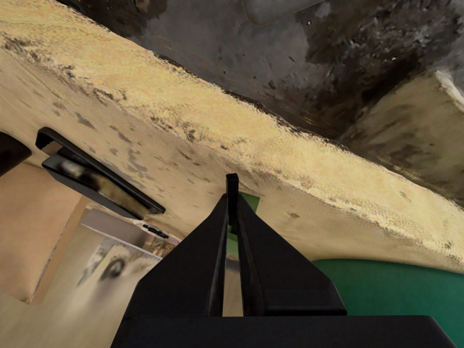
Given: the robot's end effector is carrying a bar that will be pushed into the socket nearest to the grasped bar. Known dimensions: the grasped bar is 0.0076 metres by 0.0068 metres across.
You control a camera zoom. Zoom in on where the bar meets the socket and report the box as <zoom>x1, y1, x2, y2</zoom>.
<zoom>200, 170, 300, 270</zoom>
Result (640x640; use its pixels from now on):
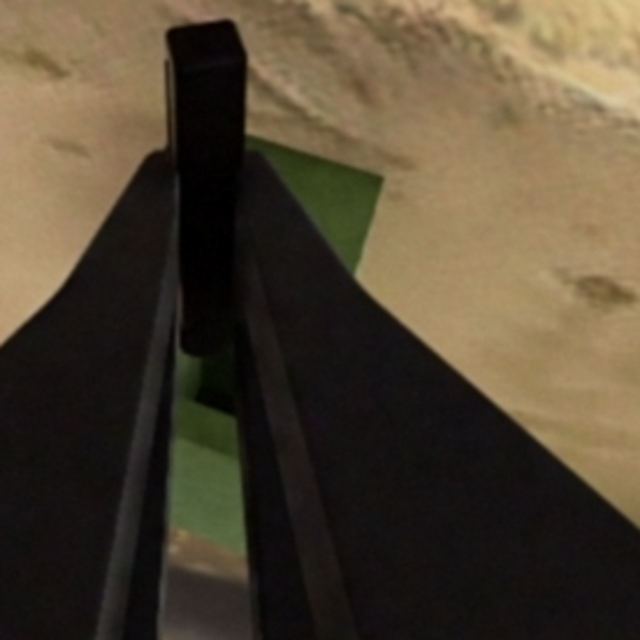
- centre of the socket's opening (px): (230, 367)
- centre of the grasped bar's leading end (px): (206, 333)
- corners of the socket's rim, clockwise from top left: (200, 311), (289, 342), (261, 427), (168, 392)
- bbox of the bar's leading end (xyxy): [174, 307, 239, 362]
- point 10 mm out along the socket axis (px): (232, 337)
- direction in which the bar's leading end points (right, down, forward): [0.00, 0.76, 0.65]
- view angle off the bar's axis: 34°
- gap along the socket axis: 11.9 mm
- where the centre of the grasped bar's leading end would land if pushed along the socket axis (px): (206, 369)
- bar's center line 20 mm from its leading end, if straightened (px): (208, 260)
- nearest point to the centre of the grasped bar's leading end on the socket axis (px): (232, 331)
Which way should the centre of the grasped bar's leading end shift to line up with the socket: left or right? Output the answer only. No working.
right
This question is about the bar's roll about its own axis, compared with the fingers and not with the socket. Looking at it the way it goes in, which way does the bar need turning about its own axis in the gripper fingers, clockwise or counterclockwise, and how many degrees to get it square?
12° clockwise
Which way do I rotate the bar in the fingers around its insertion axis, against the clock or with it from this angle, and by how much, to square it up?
With the clock, 12°
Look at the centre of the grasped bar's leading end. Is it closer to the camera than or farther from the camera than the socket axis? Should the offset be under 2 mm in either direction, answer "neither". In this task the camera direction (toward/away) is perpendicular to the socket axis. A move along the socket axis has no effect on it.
neither
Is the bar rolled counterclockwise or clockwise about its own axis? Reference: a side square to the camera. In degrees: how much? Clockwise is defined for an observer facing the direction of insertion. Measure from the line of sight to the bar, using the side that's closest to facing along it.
12° counterclockwise
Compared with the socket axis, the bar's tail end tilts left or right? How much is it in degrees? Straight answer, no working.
1° left
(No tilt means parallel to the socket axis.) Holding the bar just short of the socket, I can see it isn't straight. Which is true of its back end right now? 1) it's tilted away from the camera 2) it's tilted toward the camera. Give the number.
1
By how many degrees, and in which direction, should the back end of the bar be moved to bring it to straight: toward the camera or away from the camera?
12°, toward the camera
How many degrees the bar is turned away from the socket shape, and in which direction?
33° counterclockwise
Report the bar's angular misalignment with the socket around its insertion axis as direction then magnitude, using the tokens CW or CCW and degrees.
CCW 33
